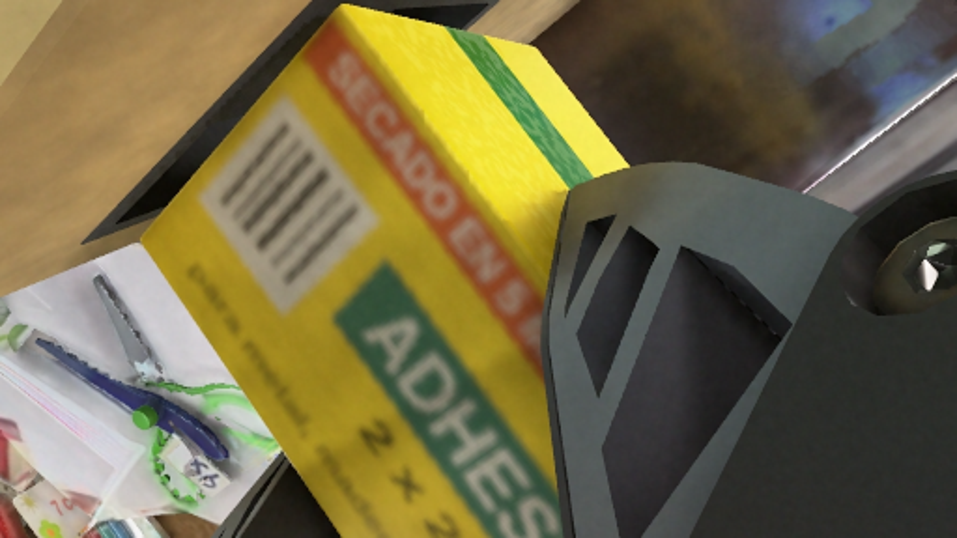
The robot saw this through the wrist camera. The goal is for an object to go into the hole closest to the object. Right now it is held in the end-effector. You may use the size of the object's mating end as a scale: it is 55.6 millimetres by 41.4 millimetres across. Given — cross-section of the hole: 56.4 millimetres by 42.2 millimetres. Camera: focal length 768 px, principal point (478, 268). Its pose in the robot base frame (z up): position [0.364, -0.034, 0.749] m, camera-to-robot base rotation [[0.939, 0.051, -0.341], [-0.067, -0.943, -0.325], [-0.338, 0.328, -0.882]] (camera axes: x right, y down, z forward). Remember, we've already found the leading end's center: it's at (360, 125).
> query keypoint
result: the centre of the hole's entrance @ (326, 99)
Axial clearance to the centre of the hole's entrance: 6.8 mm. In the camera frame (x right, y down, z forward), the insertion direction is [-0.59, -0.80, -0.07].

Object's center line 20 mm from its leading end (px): (443, 233)
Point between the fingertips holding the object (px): (515, 332)
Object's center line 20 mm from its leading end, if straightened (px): (442, 236)
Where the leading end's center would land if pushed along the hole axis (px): (331, 87)

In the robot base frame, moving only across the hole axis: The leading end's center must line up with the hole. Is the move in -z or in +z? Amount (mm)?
3.2 mm -z

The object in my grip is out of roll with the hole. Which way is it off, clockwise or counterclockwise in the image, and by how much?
Clockwise, by 2°.

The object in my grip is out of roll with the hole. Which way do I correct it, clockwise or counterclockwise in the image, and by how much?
Counterclockwise, by 2°.

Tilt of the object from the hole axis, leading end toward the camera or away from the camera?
Away

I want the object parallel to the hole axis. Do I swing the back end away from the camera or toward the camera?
Away

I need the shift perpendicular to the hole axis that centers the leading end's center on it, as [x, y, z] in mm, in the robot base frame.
[-3.0, -2.1, -3.2]

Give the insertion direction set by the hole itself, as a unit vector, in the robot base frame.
[-0.57, 0.82, 0.00]

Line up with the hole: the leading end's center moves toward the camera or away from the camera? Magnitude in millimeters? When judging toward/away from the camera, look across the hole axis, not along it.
4.5 mm away
